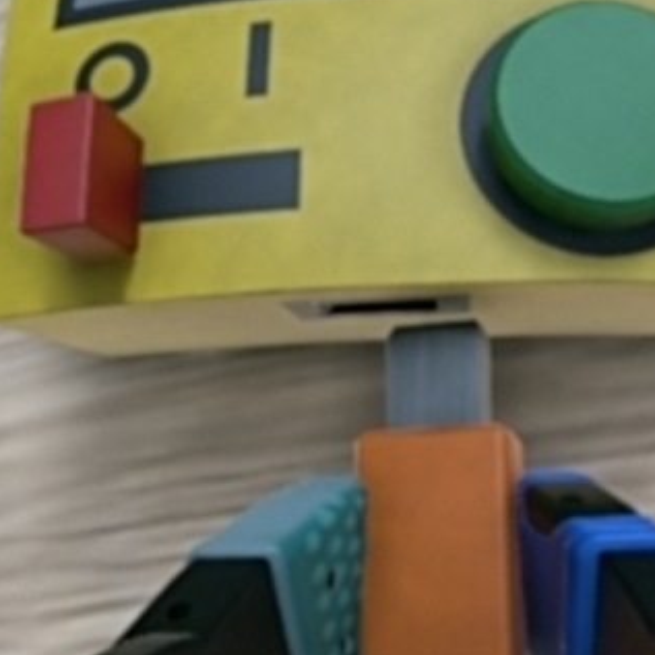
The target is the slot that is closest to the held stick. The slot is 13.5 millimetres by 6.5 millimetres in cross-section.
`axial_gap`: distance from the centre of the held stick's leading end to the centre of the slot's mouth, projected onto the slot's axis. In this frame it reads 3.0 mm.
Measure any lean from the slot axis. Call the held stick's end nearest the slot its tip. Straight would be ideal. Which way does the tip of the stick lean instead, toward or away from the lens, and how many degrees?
Away from the lens, 7°
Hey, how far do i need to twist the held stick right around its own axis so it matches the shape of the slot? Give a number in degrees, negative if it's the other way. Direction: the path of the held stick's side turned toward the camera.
14
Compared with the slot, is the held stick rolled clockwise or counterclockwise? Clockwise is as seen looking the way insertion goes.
counterclockwise
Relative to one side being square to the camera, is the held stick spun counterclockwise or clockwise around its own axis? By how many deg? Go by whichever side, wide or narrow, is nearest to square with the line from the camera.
counterclockwise, 16°
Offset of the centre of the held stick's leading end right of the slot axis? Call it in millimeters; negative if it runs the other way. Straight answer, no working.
7.7
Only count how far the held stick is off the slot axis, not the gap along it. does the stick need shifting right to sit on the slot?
no
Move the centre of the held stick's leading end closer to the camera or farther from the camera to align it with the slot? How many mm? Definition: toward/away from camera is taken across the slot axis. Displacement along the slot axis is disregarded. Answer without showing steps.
farther, 2.0 mm
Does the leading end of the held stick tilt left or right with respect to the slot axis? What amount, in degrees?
right, 1°
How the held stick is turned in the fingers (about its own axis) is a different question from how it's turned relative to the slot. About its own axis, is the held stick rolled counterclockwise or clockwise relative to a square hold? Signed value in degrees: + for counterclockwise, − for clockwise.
12
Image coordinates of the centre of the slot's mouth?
(379, 307)
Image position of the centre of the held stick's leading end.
(438, 325)
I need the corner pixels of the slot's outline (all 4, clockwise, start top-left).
(319, 304), (433, 300), (436, 310), (329, 314)
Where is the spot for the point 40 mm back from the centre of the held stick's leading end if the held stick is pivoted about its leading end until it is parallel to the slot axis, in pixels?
(447, 631)
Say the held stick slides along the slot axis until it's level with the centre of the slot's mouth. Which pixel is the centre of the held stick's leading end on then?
(437, 303)
